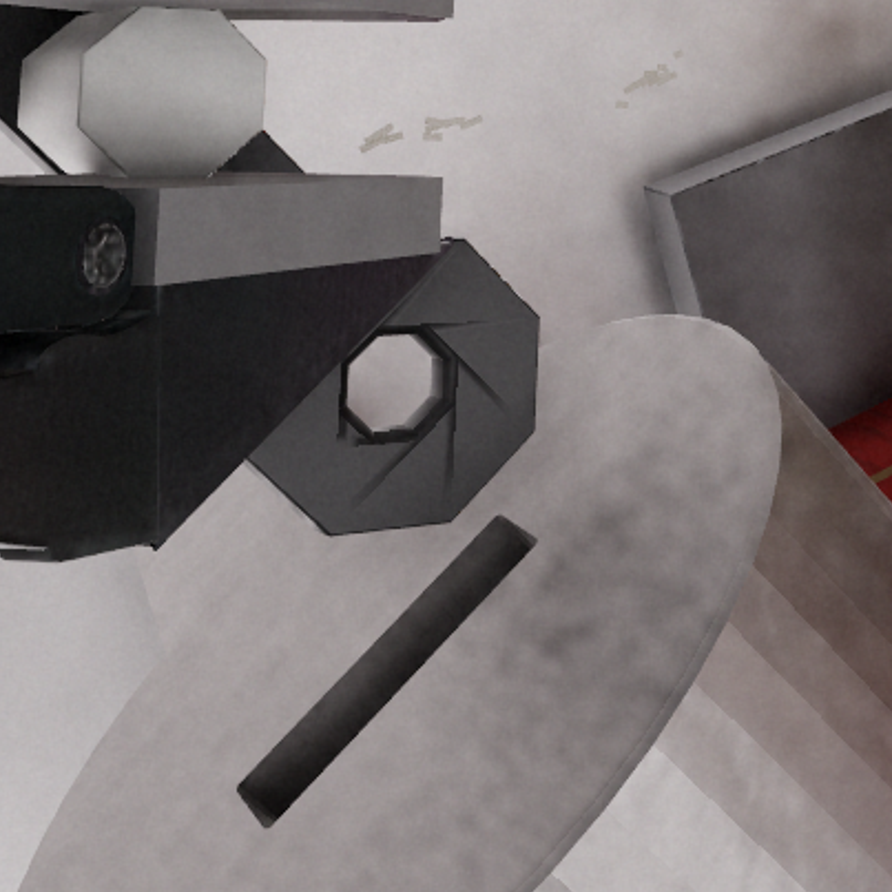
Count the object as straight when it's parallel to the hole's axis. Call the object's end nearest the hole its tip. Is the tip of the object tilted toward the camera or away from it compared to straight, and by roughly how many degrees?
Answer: Toward the camera, 3.4°

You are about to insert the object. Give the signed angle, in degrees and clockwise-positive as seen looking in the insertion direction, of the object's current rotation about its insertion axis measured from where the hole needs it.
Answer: -4.5°

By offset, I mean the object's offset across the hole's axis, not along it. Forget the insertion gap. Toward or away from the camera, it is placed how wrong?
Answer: Too far away from the camera

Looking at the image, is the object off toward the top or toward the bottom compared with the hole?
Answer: It's off toward the top of the image.

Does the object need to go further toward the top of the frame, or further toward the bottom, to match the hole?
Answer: Further toward the bottom
